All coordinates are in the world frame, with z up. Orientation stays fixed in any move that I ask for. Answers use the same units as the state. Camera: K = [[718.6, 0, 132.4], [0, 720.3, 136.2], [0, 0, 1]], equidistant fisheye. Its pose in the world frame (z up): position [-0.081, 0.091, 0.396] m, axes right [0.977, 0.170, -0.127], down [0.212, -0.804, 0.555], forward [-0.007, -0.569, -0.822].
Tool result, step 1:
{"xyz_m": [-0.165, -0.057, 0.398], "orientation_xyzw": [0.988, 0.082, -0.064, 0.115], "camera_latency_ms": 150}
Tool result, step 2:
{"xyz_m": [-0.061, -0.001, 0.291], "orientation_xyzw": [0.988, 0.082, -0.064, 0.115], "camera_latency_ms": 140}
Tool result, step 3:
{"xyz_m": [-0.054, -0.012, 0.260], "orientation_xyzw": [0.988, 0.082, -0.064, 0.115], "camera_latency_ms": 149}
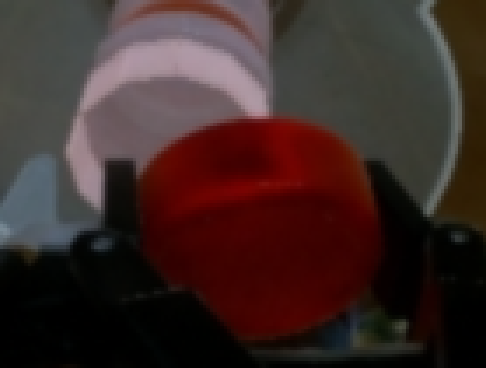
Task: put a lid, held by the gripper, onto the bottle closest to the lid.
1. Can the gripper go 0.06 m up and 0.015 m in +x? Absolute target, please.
[-0.039, -0.012, 0.320]
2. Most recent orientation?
[0.988, 0.082, -0.064, 0.115]
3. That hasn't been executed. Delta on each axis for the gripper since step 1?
[0.111, 0.045, -0.138]
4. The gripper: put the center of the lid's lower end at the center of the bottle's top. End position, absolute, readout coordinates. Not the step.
[-0.074, -0.010, 0.253]
